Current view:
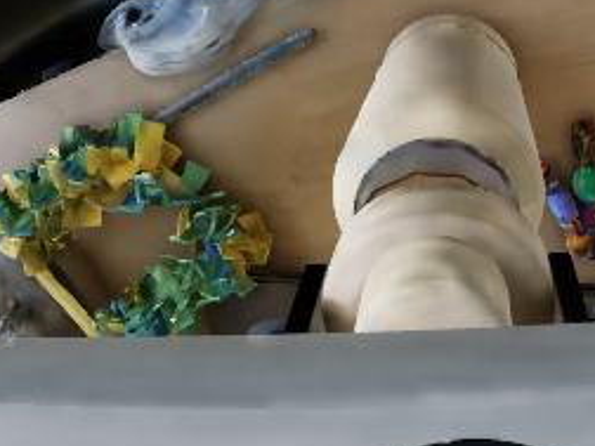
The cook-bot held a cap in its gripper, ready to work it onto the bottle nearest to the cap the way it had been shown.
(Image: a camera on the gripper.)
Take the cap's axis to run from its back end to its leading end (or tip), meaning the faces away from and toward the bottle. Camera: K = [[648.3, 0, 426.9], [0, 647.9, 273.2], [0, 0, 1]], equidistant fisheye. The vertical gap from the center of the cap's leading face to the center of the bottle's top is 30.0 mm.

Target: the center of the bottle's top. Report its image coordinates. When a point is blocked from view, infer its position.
[433, 249]

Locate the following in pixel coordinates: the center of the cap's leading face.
[440, 279]

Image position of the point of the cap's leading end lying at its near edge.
[448, 180]

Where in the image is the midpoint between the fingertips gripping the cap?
[439, 272]

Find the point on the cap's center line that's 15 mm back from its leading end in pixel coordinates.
[439, 306]

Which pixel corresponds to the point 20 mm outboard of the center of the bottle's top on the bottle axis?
[431, 279]

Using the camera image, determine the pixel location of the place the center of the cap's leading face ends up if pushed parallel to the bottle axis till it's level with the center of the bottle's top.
[443, 233]

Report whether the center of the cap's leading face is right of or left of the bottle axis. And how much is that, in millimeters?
3.1 mm right

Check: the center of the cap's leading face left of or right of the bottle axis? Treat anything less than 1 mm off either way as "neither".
right

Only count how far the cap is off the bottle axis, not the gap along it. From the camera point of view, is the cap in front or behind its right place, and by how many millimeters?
In front, 7.1 mm

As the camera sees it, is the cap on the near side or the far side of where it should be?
the near side

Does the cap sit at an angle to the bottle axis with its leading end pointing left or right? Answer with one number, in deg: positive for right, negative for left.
-1
